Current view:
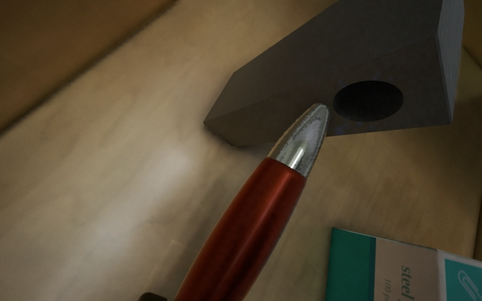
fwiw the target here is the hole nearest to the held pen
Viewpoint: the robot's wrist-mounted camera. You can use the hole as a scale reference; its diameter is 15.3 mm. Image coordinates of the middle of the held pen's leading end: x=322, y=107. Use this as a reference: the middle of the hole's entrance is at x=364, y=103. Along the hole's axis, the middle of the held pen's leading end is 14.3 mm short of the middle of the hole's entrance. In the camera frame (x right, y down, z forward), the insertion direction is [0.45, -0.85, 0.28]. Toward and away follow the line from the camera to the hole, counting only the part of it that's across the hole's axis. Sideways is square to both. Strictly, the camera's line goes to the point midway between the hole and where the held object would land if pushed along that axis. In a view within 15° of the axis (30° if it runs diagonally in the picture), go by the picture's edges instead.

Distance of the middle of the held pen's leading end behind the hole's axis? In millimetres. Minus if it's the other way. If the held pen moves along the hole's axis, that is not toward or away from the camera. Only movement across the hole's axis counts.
-12.3
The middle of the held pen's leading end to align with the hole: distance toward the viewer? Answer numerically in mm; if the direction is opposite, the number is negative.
-12.3
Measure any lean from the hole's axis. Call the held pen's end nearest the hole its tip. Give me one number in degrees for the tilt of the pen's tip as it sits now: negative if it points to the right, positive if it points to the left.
-12°
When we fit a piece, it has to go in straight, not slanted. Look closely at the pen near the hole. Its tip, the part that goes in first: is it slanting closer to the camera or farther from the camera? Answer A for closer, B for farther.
A
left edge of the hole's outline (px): x=332, y=100
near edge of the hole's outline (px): x=375, y=80
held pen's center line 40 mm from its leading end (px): x=224, y=265
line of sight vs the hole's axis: 46°
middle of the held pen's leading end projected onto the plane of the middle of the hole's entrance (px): x=340, y=61
